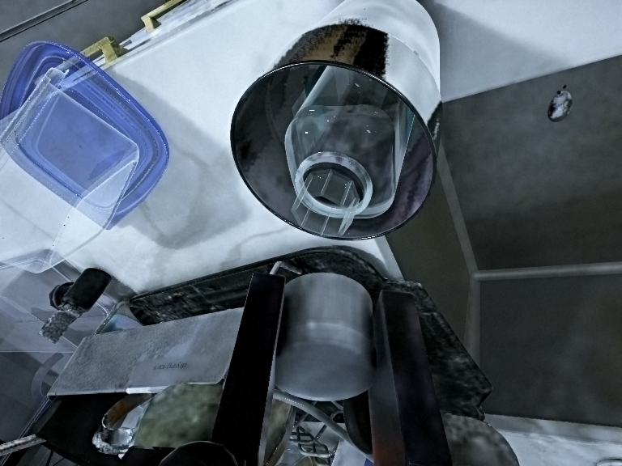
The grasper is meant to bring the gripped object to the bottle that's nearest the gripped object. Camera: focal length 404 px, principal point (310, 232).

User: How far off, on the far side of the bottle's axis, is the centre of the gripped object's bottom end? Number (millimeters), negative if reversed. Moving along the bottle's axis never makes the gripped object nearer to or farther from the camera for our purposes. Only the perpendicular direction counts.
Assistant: +0.7
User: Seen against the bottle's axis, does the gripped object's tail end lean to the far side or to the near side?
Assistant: Near side
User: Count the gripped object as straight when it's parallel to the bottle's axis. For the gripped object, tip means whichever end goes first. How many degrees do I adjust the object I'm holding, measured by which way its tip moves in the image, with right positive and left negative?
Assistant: 12.3°
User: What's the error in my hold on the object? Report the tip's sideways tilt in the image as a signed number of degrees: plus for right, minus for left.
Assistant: -12.3°
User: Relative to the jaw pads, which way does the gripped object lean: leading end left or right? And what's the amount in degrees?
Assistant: 0.0°
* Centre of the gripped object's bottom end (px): (324, 304)
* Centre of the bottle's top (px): (321, 216)
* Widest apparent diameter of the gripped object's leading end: 95 px
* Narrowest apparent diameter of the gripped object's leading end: 61 px
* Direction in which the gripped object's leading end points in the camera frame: [0.05, -0.65, 0.76]
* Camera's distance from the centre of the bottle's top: 11.6 cm
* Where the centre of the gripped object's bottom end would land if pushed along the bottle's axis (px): (349, 228)
